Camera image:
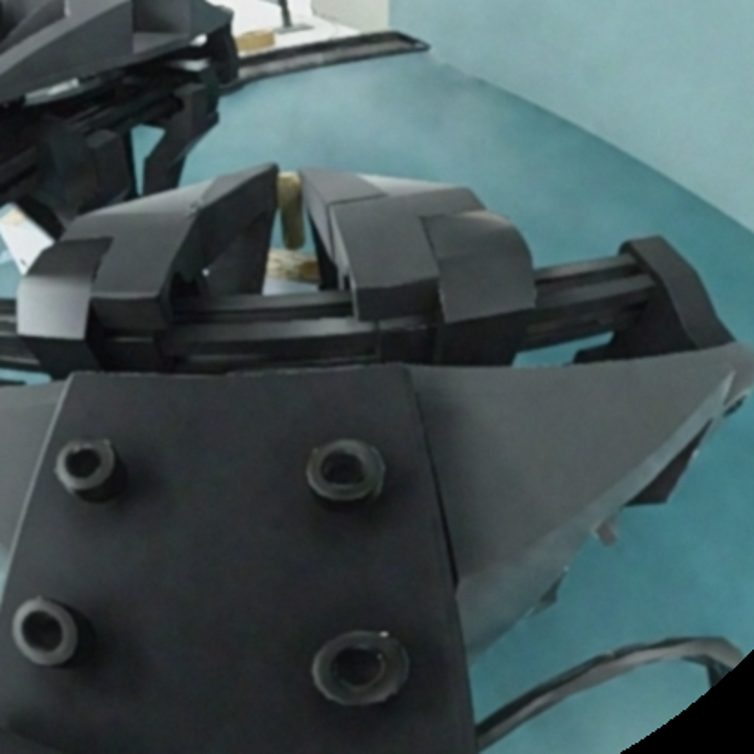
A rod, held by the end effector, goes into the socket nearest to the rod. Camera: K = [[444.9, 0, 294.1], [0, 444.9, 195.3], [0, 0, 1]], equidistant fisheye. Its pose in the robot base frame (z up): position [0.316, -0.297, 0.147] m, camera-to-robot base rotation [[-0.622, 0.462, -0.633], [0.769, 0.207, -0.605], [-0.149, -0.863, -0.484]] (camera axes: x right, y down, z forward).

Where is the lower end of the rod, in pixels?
x=294, y=248
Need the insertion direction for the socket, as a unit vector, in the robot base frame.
[0.00, 0.00, -1.00]
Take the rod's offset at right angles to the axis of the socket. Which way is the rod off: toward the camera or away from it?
Away from the camera, 3.1 mm.
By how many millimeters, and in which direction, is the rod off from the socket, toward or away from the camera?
3.1 mm away from the camera
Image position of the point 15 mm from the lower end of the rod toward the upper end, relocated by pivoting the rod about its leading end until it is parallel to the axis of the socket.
x=287, y=209
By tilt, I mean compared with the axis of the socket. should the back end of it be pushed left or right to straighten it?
left
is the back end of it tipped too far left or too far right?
right
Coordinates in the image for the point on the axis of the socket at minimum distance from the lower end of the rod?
x=307, y=251
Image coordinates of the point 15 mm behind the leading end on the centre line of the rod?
x=290, y=203
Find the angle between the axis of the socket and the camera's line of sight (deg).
52
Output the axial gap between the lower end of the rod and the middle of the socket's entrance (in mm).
7.1
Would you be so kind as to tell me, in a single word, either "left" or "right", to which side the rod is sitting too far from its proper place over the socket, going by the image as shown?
left
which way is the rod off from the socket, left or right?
left
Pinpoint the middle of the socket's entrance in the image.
x=310, y=268
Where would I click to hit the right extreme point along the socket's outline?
x=321, y=266
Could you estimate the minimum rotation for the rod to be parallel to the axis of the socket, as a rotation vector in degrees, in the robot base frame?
[-8, 16, 0]
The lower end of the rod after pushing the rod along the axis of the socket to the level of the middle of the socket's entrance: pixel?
x=297, y=264
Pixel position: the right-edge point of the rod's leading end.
x=305, y=246
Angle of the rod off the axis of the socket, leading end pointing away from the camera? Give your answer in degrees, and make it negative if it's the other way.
-17
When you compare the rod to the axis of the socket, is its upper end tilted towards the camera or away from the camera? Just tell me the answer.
Away
